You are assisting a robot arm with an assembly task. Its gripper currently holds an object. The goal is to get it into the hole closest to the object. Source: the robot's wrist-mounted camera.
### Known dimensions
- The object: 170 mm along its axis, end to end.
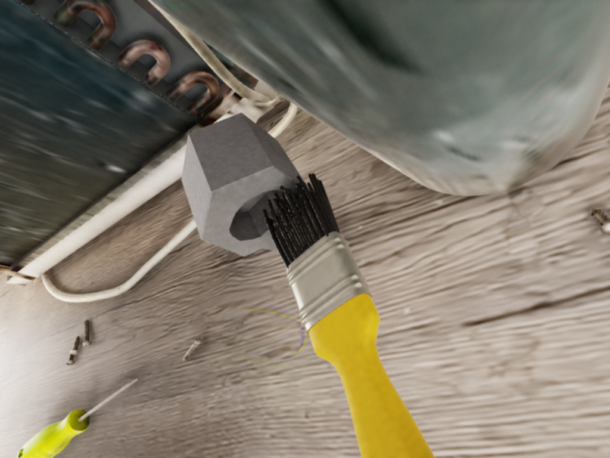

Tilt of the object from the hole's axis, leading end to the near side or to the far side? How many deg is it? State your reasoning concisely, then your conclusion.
Leading end at (290, 196)
50 mm back along its center line: (331, 296)
If it were straight, that would be at (345, 289)
The difference has a component of 0.3 px to the far side
At about 1.38 px/mm, that's 0.3 / 1.38 = 0.2 mm
Its tail end leans asin(0.2 / 50) = 0° that way
=> 0 degrees

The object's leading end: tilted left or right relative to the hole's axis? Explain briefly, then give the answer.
Leading end at (290, 196)
50 mm back along its center line: (331, 296)
If it were straight, that would be at (345, 289)
The difference has a component of 16.4 px left
At about 2.94 px/mm, that's 16.4 / 2.94 = 5.6 mm
Its tail end leans asin(5.6 / 50) = 6° that way, so its leading end points right
=> Right

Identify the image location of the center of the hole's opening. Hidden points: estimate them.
(257, 216)

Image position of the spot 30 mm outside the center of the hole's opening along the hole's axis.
(283, 268)

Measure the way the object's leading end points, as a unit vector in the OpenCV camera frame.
[-0.30, -0.73, 0.61]

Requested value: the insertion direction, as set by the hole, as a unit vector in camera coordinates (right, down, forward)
[-0.40, -0.68, 0.62]

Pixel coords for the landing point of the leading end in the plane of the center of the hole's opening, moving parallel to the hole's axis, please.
(289, 194)

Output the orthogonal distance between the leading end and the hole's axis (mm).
16.4 mm
